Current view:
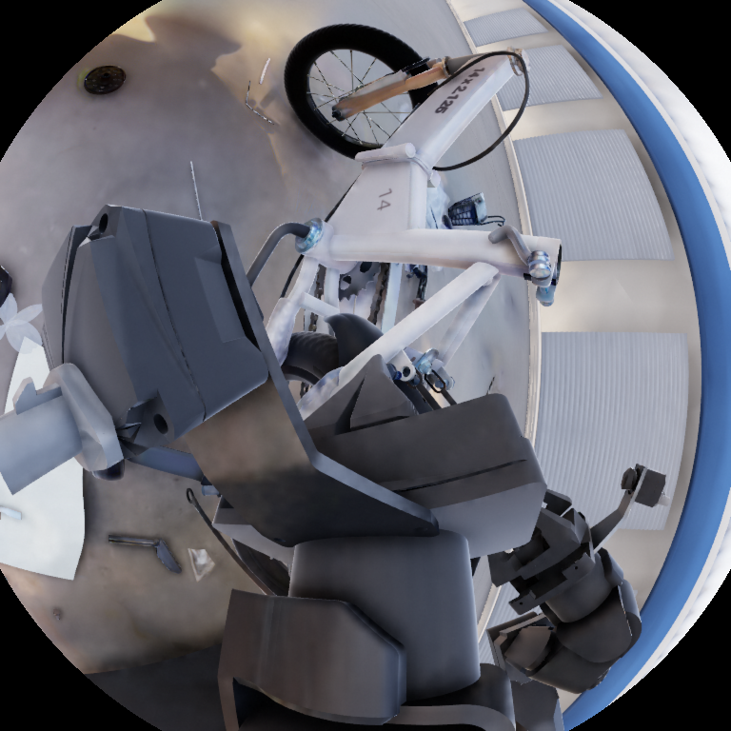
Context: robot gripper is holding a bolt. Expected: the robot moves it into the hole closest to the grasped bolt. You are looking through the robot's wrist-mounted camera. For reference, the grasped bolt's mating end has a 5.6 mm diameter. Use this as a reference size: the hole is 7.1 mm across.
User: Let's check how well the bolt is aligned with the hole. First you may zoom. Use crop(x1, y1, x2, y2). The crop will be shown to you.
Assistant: crop(330, 330, 430, 430)
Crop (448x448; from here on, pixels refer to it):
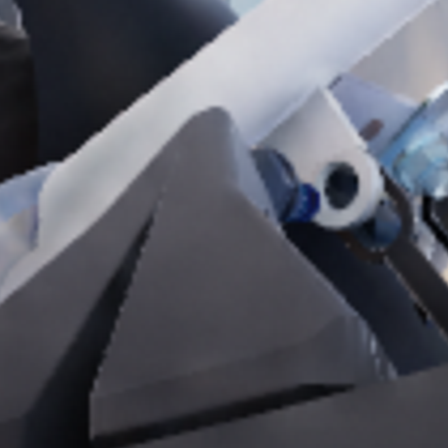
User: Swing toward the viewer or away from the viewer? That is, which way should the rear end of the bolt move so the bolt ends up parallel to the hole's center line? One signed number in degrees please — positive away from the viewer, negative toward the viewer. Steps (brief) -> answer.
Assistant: If it were straight, the bolt would be seen about 31° from end-on
It's seen about 21° from end-on
Its rear end leans 31 - 21 = 10° toward the viewer, so its leading end points away from the viewer
Final answer: 10
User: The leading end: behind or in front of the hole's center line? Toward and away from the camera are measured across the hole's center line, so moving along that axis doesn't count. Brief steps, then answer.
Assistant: Leading end at (302, 202), hole at (336, 186)
Gap along the axis ≈ 2.9 mm
Pushed straight in, it lands at (312, 204)
Its miss has a component of 18.6 px away from the viewer
Scale that way ≈ 5.94 px/mm
Offset = 18.6 / 5.94 = 3.1 mm
Final answer: behind
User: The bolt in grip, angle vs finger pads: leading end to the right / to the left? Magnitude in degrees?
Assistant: right, 8°
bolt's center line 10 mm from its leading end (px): (277, 196)
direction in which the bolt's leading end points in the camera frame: [0.45, 0.12, 0.89]
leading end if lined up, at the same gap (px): (326, 183)
